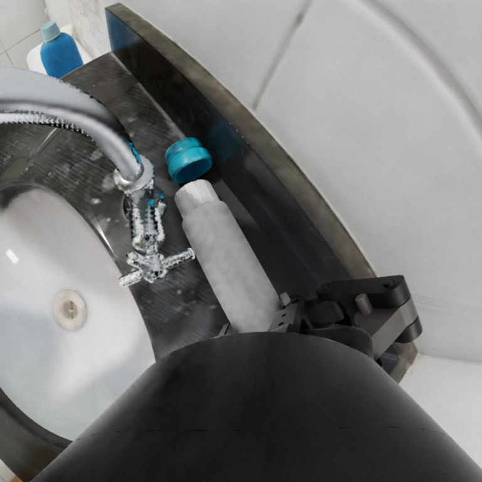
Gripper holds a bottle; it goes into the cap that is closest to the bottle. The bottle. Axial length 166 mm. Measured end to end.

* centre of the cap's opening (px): x=193, y=171
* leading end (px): x=192, y=192
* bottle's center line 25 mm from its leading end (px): x=204, y=216
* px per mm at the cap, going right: 1.2
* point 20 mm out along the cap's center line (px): x=203, y=190
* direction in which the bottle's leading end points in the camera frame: [-0.47, -0.85, 0.25]
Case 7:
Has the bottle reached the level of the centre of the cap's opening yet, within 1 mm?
no
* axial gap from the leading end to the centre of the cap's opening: 17.0 mm
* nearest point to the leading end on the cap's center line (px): x=202, y=187
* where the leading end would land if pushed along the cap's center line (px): x=184, y=176
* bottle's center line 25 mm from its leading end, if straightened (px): x=205, y=217
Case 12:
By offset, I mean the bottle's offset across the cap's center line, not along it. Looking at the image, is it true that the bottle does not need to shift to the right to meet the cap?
No
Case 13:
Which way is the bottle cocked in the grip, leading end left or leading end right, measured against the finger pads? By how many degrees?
0°
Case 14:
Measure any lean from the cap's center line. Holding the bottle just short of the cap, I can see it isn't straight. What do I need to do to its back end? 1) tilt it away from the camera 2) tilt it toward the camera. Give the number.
1
